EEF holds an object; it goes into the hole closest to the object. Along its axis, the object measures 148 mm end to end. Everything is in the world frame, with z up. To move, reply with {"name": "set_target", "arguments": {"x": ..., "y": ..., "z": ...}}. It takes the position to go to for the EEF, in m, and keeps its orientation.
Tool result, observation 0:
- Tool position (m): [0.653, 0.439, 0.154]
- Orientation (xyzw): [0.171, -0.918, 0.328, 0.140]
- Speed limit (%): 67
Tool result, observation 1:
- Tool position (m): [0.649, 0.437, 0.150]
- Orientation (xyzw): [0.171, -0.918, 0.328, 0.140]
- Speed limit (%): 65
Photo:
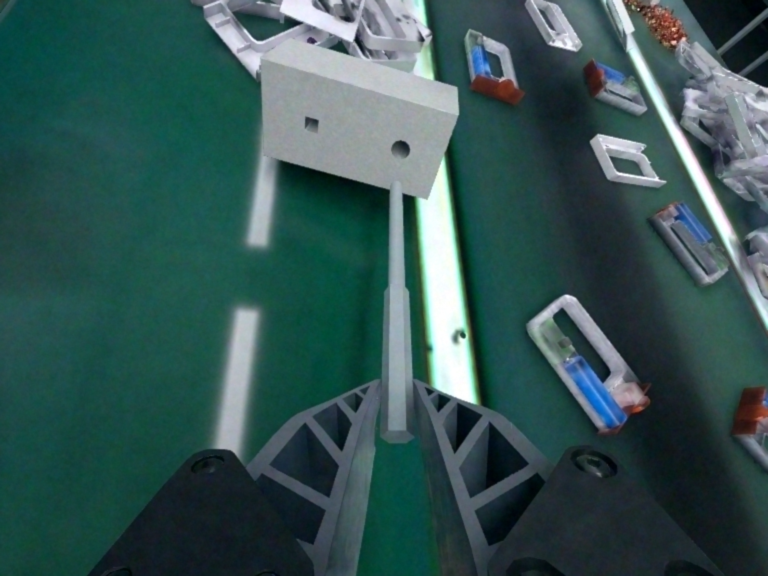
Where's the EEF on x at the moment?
0.649 m
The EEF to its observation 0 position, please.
{"name": "set_target", "arguments": {"x": 0.653, "y": 0.439, "z": 0.154}}
